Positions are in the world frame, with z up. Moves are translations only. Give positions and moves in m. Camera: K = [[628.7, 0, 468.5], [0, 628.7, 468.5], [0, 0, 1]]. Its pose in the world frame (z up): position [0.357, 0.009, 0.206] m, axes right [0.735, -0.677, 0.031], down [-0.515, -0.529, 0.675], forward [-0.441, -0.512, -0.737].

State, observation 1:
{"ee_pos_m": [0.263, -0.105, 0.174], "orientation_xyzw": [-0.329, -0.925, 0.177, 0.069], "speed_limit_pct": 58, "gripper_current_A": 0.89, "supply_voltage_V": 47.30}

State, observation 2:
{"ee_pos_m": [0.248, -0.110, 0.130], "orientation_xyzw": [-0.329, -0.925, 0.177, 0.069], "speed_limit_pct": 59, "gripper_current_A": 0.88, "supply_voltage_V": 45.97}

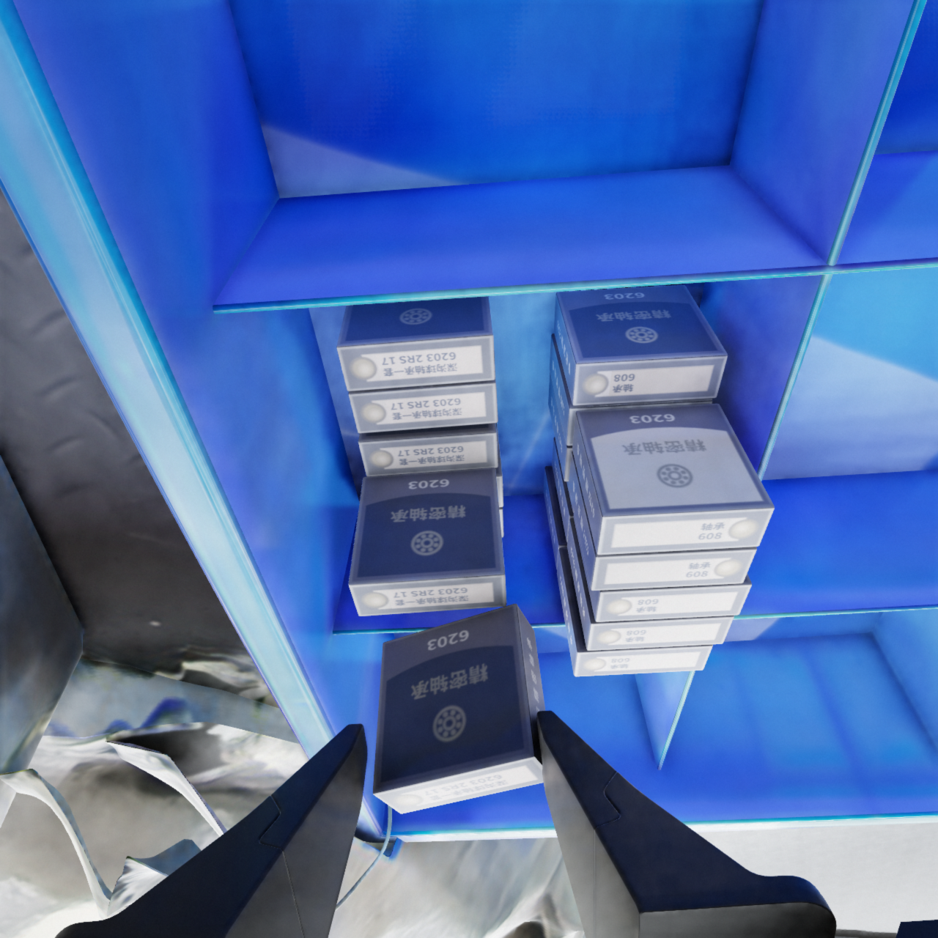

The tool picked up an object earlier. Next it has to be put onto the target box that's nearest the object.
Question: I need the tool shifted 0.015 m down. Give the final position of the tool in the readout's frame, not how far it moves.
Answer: [0.248, -0.110, 0.115]
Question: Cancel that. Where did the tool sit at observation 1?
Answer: [0.263, -0.105, 0.174]
